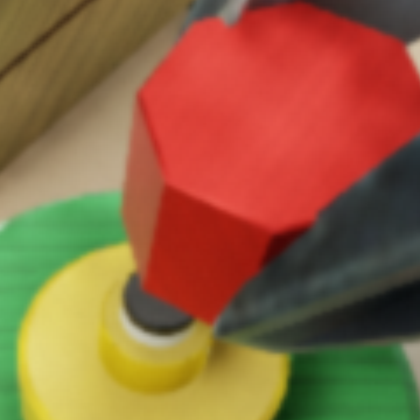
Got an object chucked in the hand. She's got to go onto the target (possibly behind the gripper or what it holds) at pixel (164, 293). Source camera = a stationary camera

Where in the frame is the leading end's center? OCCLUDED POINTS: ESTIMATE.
(243, 232)
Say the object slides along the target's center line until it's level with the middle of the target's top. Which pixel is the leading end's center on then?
(221, 296)
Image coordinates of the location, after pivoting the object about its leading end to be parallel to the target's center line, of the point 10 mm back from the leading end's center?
(270, 152)
